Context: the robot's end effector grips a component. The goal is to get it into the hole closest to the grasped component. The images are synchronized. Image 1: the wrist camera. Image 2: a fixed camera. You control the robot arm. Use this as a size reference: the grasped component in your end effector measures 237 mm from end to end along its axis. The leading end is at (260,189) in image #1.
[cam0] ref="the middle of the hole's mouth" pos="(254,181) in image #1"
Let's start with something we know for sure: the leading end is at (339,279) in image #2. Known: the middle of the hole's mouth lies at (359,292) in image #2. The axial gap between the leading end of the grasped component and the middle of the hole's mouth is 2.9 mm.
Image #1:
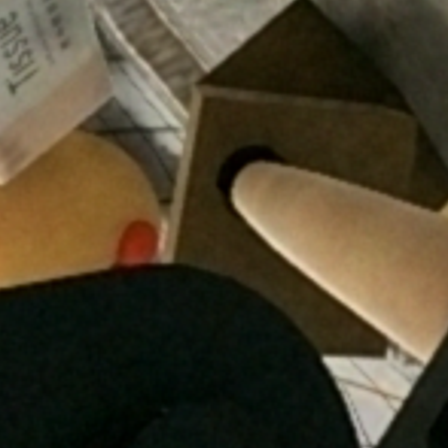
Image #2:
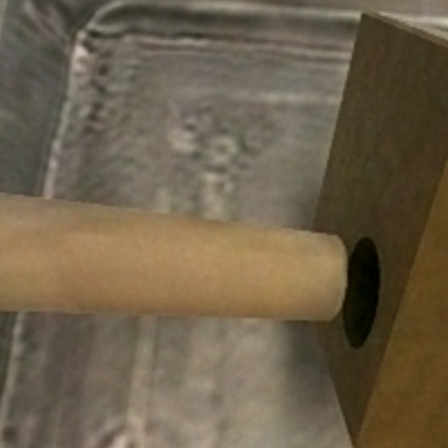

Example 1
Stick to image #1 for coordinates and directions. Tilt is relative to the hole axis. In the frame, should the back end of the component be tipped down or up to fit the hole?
down
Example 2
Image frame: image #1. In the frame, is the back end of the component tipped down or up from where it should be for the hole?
up
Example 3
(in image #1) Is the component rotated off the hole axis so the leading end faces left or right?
left
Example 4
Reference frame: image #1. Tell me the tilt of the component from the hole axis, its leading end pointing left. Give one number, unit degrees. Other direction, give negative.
4
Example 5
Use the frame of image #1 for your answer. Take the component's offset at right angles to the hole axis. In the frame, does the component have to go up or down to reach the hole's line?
It has to go up in the frame.
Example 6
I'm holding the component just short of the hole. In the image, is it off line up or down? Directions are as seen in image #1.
down
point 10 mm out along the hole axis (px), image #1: (258,188)
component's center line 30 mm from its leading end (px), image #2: (101,258)
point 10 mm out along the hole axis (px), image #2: (287,285)
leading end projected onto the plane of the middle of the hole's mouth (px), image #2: (359,281)
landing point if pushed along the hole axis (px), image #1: (259,187)
